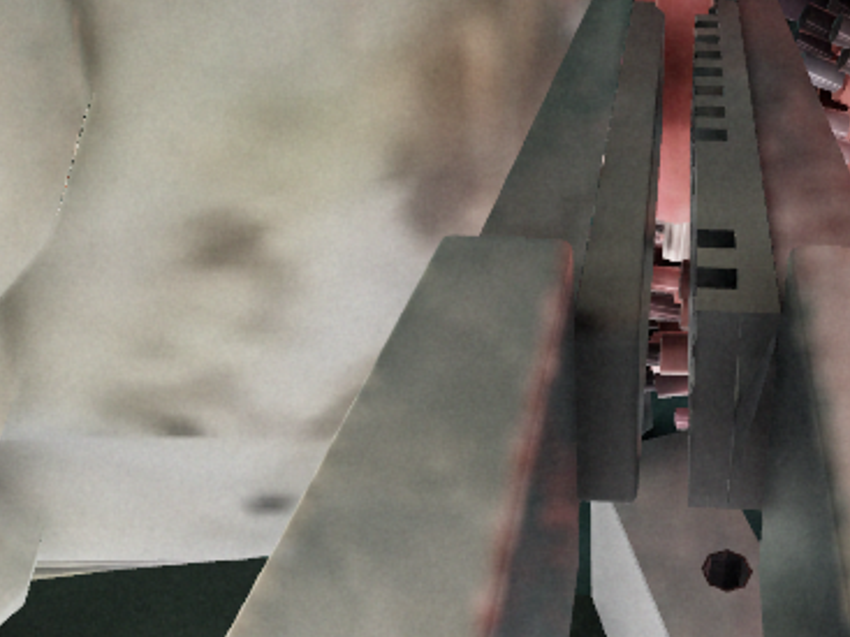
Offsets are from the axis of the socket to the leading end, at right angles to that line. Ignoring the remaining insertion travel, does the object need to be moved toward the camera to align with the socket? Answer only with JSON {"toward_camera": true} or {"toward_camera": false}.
{"toward_camera": false}
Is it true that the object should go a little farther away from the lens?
Yes
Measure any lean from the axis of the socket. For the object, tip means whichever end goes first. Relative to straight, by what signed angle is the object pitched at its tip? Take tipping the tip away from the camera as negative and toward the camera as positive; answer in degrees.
+7°
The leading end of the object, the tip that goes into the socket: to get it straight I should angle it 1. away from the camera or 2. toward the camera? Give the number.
1
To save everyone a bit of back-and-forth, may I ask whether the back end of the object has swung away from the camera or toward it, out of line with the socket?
Away
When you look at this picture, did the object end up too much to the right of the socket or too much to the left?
left
